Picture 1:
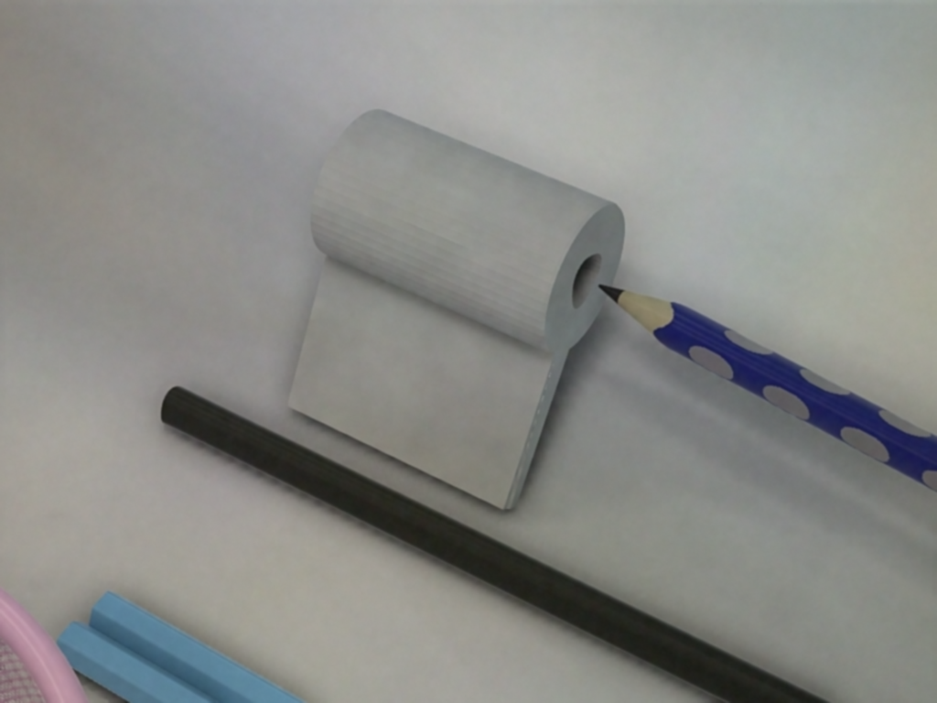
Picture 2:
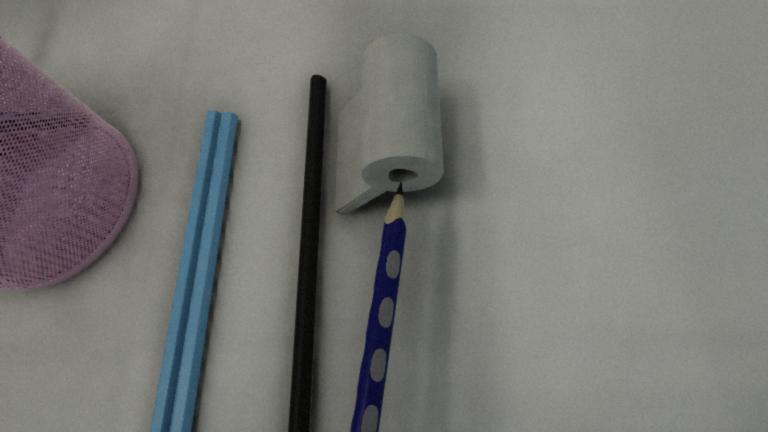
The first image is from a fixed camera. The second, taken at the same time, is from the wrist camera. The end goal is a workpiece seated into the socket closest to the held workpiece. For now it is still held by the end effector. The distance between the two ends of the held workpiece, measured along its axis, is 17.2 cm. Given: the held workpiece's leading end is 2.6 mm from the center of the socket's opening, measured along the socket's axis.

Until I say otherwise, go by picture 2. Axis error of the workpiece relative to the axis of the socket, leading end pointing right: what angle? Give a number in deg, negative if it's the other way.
9
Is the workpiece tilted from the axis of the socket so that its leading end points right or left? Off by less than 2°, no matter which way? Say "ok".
right
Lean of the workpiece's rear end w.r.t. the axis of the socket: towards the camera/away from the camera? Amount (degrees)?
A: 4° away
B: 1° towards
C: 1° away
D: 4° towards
D
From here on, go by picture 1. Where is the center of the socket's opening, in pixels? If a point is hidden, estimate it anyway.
(585, 279)
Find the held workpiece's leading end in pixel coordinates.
(599, 285)
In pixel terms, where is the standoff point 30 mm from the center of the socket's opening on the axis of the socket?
(753, 350)
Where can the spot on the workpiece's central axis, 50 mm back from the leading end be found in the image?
(865, 425)
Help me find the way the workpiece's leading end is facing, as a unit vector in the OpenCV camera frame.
[-0.75, -0.43, 0.50]
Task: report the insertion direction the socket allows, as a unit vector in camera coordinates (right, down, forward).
[-0.84, -0.38, 0.38]
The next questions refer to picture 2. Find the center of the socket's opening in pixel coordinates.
(402, 175)
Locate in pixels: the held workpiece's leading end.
(401, 182)
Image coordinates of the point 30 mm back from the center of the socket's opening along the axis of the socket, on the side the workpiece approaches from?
(403, 267)
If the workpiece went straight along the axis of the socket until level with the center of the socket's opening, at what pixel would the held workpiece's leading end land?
(400, 175)
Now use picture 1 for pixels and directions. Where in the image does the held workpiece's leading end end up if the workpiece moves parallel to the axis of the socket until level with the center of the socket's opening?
(584, 279)
